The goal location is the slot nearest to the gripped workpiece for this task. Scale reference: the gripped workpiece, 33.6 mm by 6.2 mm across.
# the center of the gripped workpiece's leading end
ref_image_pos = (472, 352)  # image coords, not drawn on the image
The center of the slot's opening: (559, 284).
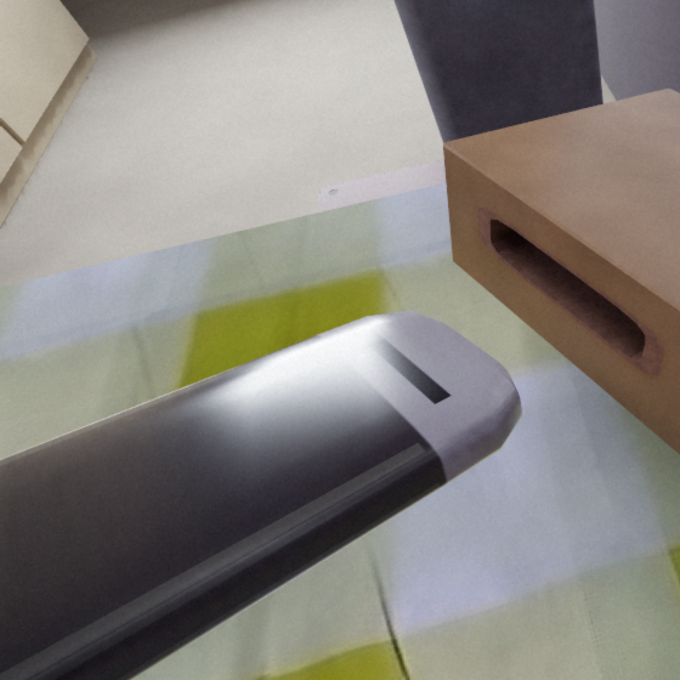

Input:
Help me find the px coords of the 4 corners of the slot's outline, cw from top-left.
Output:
(489, 211), (647, 329), (639, 367), (490, 249)
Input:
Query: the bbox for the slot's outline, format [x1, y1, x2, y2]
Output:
[489, 211, 647, 367]
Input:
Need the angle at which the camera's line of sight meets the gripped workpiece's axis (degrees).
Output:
68°
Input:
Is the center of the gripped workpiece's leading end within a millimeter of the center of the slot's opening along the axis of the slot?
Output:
no
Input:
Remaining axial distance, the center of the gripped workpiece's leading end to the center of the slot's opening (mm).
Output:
15 mm
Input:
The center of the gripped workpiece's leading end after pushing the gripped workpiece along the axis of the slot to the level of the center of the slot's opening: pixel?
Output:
(557, 310)
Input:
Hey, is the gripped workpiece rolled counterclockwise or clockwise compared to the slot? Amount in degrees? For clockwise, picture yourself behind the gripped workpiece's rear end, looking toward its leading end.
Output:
counterclockwise, 12°
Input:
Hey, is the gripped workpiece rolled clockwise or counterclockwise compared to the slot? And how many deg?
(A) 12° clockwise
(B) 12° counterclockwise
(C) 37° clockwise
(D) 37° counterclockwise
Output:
B
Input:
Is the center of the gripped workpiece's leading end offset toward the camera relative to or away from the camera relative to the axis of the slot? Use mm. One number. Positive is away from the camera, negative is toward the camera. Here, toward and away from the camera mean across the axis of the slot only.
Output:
4
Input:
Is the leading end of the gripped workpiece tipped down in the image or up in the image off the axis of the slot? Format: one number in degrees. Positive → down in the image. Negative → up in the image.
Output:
1
